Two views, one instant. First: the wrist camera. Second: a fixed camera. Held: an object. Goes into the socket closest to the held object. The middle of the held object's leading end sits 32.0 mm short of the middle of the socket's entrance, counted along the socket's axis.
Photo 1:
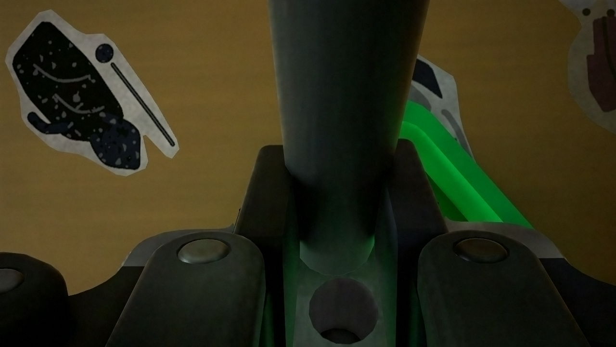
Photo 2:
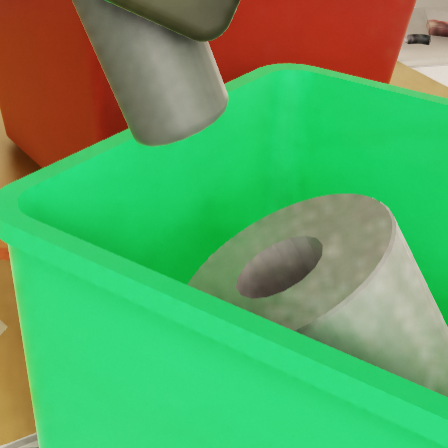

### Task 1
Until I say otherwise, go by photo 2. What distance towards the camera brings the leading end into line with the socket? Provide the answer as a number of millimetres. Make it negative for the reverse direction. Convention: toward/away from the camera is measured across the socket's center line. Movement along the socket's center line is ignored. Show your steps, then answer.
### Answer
Photo 2: leading end at [183, 125], socket at [278, 266]
Photo 1: leading end at [333, 239], socket at [343, 310]
Let g be the gap along the axis, d the offset away from photo 2's camera, and s the offset to the right in photo 2
s ≈ -1.6 mm
In photo 2 it looks 26.3 mm out along the axis: 0.88 g + 0.48 d = 26.3
In photo 1 it looks -3.7 mm across the axis (right is positive): 1.0 d + 0.05 s = -3.7
Solving: g = 31.9 mm, d = -3.6 mm
Final answer: -3.6
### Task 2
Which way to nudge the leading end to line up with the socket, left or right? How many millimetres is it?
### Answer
1.6 mm right
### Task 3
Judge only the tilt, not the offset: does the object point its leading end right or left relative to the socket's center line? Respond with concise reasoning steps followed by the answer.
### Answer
Leading end at [183, 125]
10 mm back along its center line: [158, 65]
If it were straight, that would be at [150, 69]
The difference has a component of 9.6 px right
At about 6.79 px/mm, that's 9.6 / 6.79 = 1.4 mm
Its back end leans asin(1.4 / 10) = 8° that way, so its leading end points left
Final answer: Left
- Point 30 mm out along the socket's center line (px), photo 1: [350, 253]
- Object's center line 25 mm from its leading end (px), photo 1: [336, 187]
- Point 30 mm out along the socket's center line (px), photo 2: [195, 124]
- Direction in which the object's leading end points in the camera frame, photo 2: [0.39, 0.79, 0.48]
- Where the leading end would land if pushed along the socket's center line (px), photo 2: [275, 279]
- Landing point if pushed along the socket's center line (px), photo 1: [329, 302]
